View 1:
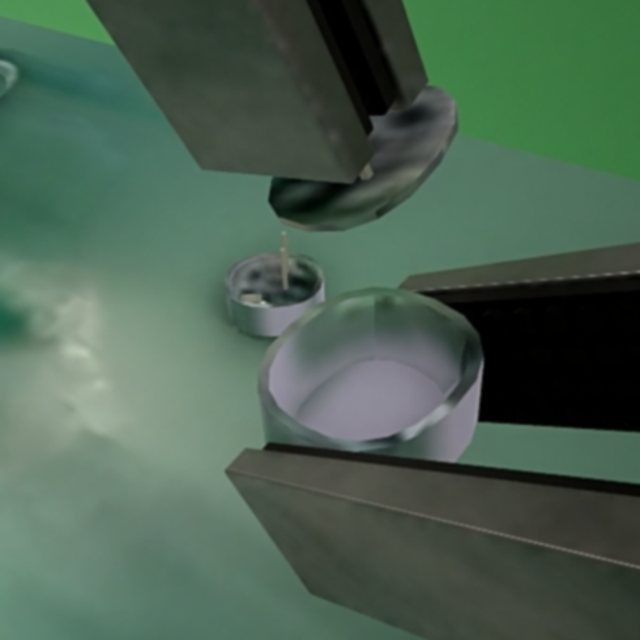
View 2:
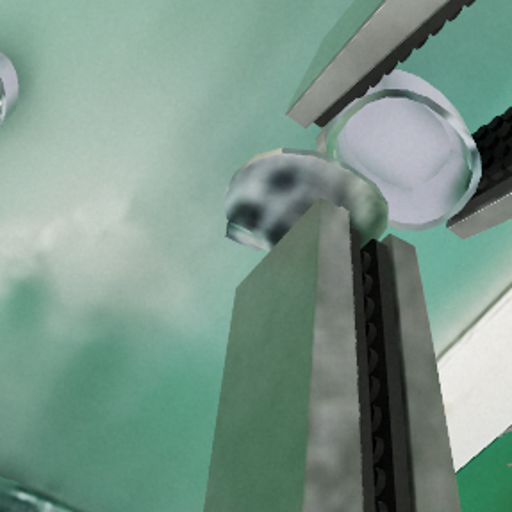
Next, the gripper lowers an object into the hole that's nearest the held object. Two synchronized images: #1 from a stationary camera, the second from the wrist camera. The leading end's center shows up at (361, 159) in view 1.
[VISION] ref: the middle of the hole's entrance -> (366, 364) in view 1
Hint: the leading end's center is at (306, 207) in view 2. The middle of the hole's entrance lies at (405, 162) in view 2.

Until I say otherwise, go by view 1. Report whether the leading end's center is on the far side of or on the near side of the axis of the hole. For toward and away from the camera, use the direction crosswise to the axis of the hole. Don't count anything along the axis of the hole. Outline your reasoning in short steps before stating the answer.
View 1: leading end at (361, 159), hole at (366, 364)
View 2: leading end at (306, 207), hole at (405, 162)
Let g be the gap along the axis, d the offset away from view 1's camera, and s the offset to the right in view 1
s ≈ -0.3 mm
In view 1 it looks 24.8 mm out along the axis: 0.66 g + 0.75 d = 24.8
In view 2 it looks -15.3 mm across the axis (right is positive): -0.93 d + 0.36 s = -15.3
Solving: g = 19.0 mm, d = 16.3 mm
Answer: far side
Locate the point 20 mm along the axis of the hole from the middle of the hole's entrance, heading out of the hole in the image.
(365, 245)
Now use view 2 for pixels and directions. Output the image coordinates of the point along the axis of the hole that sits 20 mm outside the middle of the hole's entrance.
(420, 215)
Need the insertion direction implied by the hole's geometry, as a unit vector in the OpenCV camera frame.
[0.02, -0.53, 0.85]
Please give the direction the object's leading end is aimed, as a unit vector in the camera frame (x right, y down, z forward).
[0.02, -0.78, 0.63]
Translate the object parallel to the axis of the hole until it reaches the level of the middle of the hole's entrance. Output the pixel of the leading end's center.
(308, 158)
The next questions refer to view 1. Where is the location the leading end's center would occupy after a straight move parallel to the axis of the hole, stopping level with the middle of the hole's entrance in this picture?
(363, 273)
